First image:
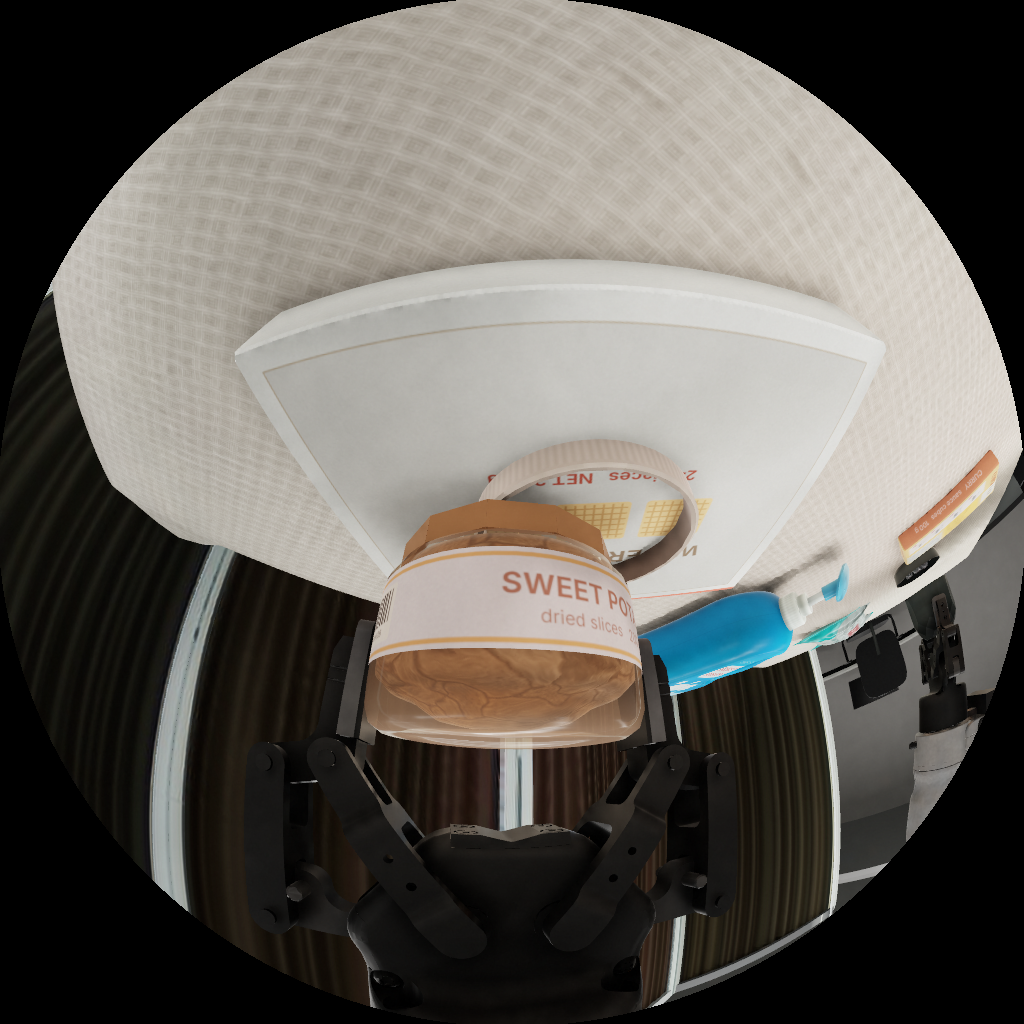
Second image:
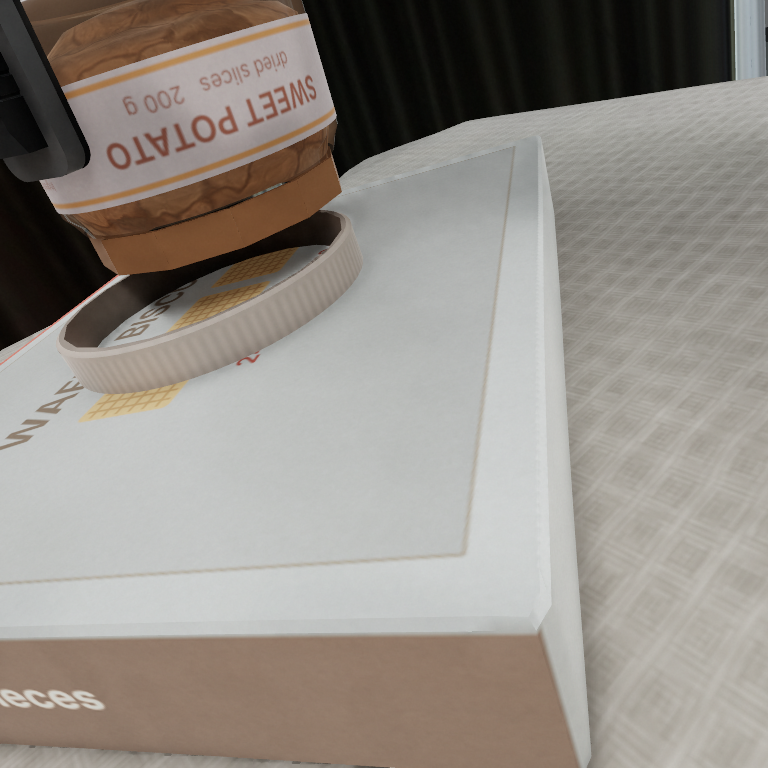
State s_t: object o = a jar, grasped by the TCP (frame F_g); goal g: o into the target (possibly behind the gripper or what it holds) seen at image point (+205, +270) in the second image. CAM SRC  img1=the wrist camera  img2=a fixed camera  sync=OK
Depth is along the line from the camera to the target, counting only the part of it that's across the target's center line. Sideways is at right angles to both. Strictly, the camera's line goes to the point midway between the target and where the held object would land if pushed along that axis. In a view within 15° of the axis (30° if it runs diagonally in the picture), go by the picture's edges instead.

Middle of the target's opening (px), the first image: [588, 545]
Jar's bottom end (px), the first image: [507, 568]
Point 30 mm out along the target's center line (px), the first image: [597, 623]
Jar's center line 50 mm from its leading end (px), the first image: [504, 704]
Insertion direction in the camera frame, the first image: [0.01, -0.79, 0.61]
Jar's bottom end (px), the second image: [225, 220]
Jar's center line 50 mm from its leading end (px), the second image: [151, 39]
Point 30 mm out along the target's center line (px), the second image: [150, 159]
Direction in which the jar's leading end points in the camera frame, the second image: [0.26, 0.82, 0.51]
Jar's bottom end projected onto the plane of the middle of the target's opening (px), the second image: [232, 235]
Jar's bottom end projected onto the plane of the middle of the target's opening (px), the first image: [507, 556]
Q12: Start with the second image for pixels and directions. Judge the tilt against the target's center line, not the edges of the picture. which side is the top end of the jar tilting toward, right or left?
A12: right
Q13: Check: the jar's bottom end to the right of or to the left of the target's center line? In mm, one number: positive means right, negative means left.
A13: 11.3
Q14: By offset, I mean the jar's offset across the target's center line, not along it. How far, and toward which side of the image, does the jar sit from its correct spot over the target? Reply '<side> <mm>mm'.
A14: right 11.3mm
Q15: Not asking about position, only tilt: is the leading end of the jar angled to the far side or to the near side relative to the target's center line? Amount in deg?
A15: Far side, 1°
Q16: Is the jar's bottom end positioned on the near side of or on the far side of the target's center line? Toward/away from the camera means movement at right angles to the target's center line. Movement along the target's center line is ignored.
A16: Far side
